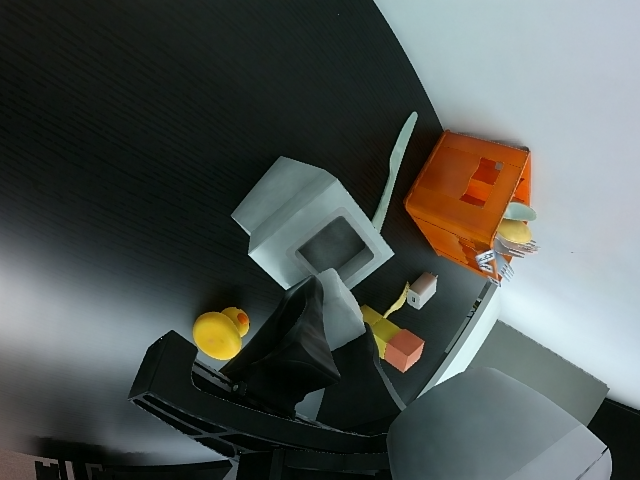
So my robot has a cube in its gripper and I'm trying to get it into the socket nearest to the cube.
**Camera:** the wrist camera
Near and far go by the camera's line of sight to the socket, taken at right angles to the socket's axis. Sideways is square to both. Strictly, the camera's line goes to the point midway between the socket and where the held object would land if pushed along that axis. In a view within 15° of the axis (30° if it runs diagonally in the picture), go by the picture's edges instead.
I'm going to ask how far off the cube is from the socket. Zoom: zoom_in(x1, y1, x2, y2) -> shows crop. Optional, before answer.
zoom_in(230, 160, 470, 400)
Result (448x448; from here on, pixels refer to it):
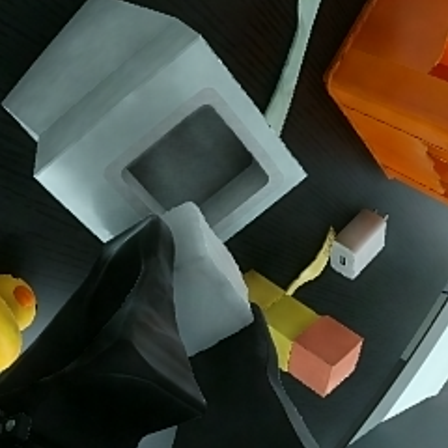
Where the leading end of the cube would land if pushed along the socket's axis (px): (167, 244)
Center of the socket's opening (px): (197, 177)
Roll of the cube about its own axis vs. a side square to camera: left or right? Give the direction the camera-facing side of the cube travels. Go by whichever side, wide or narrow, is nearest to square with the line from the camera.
Left
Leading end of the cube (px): (172, 257)
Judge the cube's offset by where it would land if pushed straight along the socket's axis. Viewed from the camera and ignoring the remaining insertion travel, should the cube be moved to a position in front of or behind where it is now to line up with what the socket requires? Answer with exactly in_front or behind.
in_front
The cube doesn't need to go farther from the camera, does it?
No, it doesn't.
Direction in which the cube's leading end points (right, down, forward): [-0.12, -0.42, 0.90]
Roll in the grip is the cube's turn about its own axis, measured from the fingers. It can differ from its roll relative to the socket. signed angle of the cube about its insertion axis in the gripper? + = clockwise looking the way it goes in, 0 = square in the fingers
+9°
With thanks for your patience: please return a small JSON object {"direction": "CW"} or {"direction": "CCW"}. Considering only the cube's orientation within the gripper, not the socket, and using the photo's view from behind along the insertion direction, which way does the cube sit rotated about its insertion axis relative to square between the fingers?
{"direction": "CW"}
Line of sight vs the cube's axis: 37°
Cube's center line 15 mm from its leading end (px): (178, 287)
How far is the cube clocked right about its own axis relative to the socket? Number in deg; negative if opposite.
7
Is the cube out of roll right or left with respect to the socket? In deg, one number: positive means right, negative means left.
7
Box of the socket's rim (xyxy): [115, 98, 272, 247]
